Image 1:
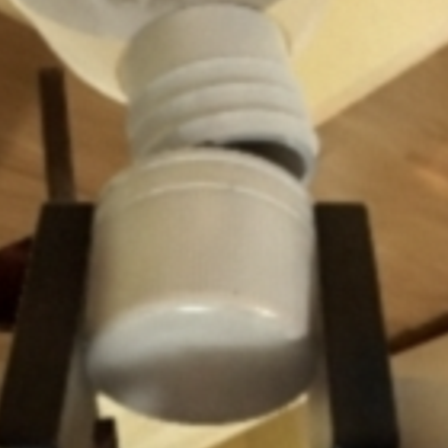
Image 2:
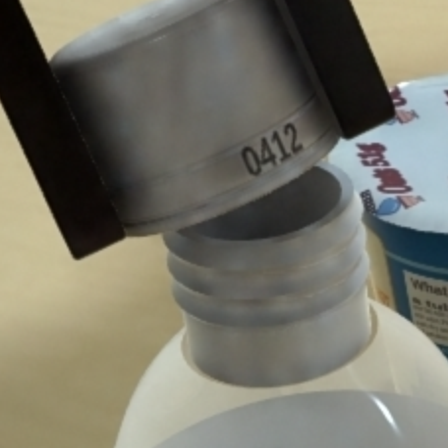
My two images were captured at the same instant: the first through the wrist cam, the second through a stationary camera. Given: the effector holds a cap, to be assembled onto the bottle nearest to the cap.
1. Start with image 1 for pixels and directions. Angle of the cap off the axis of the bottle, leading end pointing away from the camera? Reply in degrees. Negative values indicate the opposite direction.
17

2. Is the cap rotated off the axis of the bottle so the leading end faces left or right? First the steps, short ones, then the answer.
Leading end at (206, 231)
20 mm back along its center line: (202, 349)
If it were straight, that would be at (233, 364)
The difference has a component of 25.9 px left
At about 7.74 px/mm, that's 25.9 / 7.74 = 3.3 mm
Its back end leans asin(3.3 / 20) = 9° that way, so its leading end points right
Final answer: Right

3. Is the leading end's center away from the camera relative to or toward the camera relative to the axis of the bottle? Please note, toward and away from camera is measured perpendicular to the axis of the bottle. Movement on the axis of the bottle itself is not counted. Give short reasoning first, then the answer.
Image 1: leading end at (206, 231), bottle at (231, 183)
Image 2: leading end at (226, 180), bottle at (259, 199)
Let g be the gap along the axis, d the offset away from image 1's camera, and s the offset to the right in image 1
s ≈ -4.8 mm
In image 1 it looks 5.9 mm out along the axis: 0.88 g + 0.48 d + 0.01 s = 5.9
In image 2 it looks 3.0 mm out along the axis: 0.88 g - 0.44 d + 0.15 s = 3.0
Solving: g = 5.4 mm, d = 2.4 mm
Final answer: Away
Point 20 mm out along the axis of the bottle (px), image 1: (260, 313)
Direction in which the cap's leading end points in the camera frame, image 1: [0.00, -0.77, 0.64]
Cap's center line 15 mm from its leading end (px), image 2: (179, 75)
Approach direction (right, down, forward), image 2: [0.09, 0.89, 0.45]
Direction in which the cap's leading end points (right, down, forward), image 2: [0.36, 0.90, 0.25]
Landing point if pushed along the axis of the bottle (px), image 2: (232, 217)
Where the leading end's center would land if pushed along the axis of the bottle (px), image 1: (199, 198)

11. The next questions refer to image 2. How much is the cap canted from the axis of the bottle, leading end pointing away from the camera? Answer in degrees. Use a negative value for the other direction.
-13

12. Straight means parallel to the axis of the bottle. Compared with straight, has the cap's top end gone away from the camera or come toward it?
Away
